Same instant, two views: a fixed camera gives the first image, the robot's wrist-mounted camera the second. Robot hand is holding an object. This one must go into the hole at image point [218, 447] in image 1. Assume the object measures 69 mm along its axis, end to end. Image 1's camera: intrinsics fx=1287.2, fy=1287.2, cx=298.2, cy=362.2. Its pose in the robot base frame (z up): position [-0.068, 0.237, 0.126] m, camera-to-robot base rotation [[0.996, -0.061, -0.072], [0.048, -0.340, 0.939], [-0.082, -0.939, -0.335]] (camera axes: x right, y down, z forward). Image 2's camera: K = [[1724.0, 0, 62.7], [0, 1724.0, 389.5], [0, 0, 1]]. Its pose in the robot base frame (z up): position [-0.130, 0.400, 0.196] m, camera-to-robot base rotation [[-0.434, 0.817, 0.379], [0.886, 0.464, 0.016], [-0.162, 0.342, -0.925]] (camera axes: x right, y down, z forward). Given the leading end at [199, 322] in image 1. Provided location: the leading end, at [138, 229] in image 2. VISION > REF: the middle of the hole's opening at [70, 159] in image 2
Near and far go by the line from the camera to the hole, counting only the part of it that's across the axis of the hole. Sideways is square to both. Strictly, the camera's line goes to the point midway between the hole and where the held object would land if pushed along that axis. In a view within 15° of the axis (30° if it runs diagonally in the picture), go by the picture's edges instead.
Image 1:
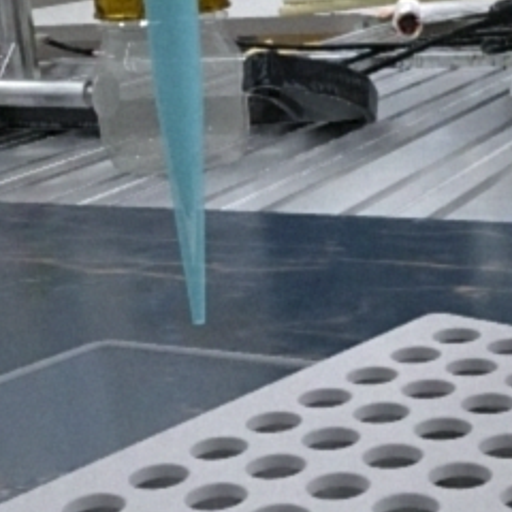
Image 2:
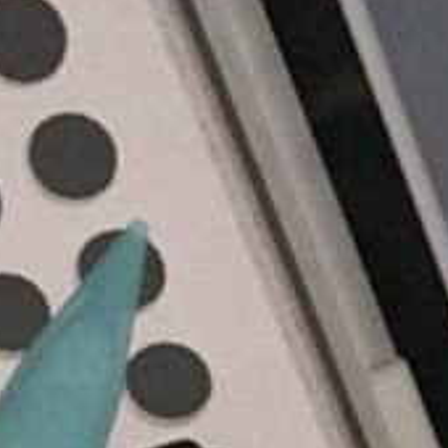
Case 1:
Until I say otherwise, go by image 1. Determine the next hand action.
Move the object 7.6 mm towards the camera. Then slide it straight in.
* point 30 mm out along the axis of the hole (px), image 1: [194, 227]
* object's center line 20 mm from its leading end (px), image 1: [185, 174]
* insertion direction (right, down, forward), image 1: [0.08, 0.94, 0.34]
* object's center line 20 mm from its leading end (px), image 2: [98, 317]
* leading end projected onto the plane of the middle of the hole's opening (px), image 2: [160, 181]
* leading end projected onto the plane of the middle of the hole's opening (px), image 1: [210, 426]
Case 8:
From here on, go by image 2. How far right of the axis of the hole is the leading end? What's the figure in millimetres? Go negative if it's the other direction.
7.3
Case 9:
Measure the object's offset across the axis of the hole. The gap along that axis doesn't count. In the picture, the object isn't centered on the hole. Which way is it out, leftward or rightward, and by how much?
Rightward, 7.3 mm
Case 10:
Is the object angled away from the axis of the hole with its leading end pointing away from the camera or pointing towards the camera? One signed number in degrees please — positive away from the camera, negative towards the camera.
-1.2
